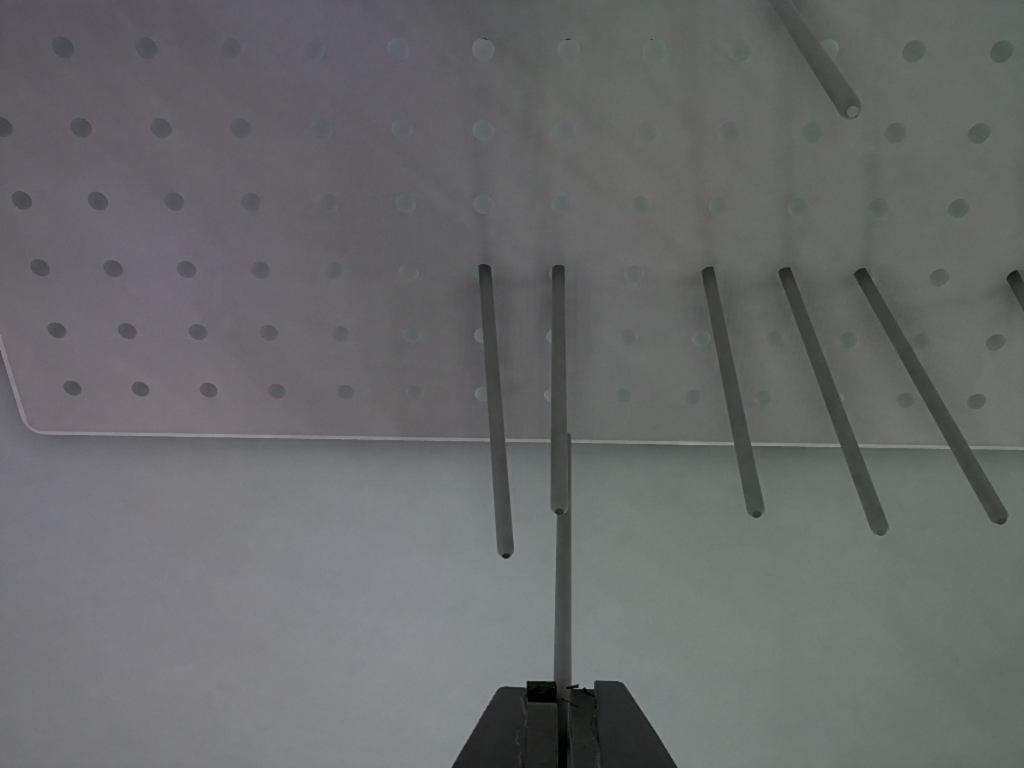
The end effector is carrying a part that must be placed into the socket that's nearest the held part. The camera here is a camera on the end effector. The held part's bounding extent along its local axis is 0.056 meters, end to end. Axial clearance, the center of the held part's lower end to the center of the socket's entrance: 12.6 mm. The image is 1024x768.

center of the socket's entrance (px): x=553, y=394
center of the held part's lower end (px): x=564, y=435
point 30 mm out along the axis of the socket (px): x=553, y=539
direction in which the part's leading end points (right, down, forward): [0.05, -0.47, 0.88]
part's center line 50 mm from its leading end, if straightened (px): x=569, y=764
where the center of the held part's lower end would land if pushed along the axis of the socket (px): x=564, y=381
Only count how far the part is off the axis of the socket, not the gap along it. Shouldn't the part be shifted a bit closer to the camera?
No
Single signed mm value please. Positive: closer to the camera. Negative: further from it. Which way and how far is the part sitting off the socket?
2
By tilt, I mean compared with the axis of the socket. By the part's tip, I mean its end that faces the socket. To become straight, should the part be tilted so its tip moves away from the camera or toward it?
It should be tilted so its tip moves toward the camera.
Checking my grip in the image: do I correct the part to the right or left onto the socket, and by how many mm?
Left, 2 mm
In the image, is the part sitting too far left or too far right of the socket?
Right
